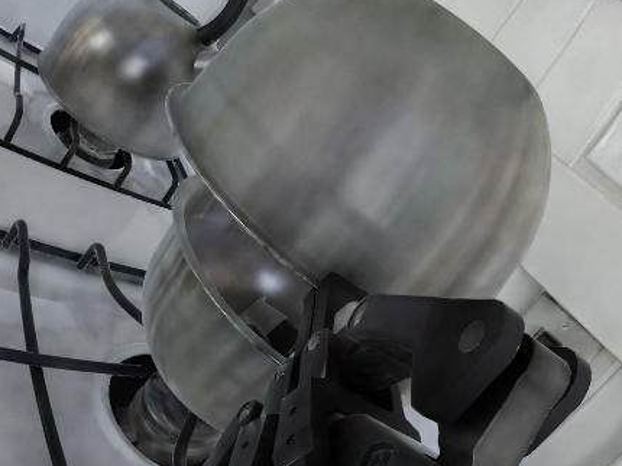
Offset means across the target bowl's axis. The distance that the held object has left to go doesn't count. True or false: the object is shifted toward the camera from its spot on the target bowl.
False
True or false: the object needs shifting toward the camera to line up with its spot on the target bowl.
True
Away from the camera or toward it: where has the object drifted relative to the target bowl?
Away from it
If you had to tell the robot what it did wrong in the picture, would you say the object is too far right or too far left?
I'd say it's too far left.
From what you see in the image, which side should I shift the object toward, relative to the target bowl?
The right
